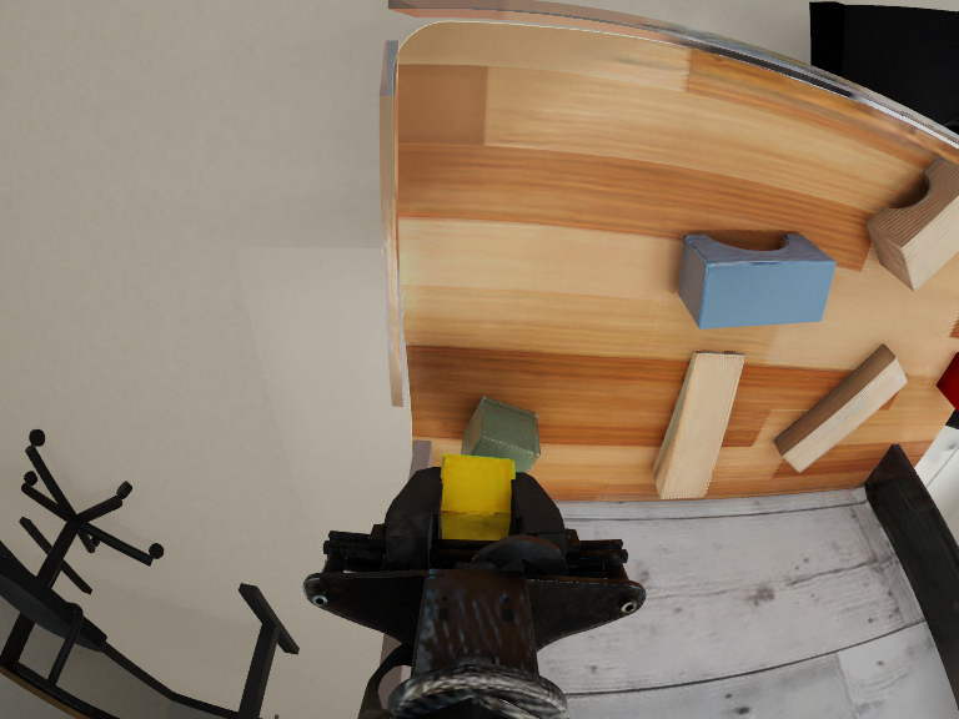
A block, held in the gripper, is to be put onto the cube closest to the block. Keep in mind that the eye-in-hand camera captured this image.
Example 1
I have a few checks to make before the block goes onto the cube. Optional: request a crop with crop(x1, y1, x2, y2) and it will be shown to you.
crop(370, 360, 600, 590)
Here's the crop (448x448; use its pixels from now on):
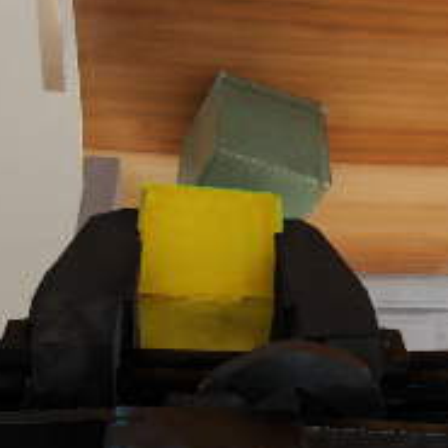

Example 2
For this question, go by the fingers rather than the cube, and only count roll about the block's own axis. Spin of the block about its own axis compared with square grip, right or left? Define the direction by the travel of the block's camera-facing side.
right

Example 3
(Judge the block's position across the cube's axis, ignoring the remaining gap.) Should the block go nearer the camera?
No

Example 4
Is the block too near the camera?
Yes

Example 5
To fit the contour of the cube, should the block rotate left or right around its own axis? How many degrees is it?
16° right

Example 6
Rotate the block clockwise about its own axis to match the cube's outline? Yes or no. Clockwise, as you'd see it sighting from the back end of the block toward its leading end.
yes

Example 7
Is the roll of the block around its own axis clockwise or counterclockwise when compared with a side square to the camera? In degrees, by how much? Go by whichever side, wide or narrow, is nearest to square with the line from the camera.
6° clockwise

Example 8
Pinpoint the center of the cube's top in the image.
[250, 206]

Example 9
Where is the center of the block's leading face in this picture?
[204, 229]

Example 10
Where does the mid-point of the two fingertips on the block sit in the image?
[206, 268]

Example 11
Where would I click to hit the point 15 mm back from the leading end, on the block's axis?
[203, 285]

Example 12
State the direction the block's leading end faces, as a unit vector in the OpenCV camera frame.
[0.01, -0.59, 0.81]

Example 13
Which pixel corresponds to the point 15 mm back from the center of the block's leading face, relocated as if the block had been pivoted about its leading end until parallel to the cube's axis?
[201, 285]

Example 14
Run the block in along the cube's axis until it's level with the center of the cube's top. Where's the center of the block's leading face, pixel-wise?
[207, 158]

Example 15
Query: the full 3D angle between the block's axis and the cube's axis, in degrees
1
